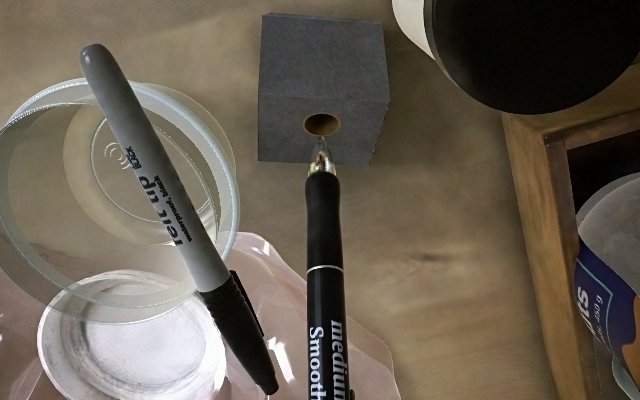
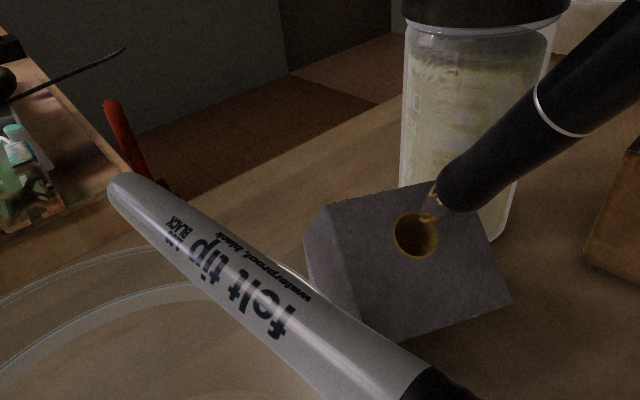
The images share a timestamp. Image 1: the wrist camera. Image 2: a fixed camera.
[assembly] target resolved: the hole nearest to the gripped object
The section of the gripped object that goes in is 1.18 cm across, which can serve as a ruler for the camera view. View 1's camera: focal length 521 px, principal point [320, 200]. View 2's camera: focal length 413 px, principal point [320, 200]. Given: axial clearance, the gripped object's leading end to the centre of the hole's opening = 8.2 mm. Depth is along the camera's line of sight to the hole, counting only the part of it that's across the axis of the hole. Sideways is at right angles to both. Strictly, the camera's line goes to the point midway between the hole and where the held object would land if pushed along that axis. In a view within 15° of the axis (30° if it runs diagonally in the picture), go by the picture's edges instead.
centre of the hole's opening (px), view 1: [321, 124]
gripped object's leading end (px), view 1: [320, 138]
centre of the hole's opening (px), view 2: [415, 234]
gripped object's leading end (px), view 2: [423, 218]
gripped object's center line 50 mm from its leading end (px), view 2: [556, 112]
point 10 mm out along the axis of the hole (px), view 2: [431, 225]
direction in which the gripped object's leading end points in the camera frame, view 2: [-0.19, 0.37, 0.91]
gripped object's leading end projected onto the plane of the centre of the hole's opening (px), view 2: [410, 226]
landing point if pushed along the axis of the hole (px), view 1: [320, 120]
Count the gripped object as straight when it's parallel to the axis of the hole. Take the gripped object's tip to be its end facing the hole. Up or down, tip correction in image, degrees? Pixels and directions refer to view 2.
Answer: Up 3°
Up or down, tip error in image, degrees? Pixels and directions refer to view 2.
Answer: Down 3°
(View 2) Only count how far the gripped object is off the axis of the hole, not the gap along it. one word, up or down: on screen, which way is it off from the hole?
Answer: up
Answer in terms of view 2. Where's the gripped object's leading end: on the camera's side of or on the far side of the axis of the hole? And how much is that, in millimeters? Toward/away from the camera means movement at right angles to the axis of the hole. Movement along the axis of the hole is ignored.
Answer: 0.0 mm
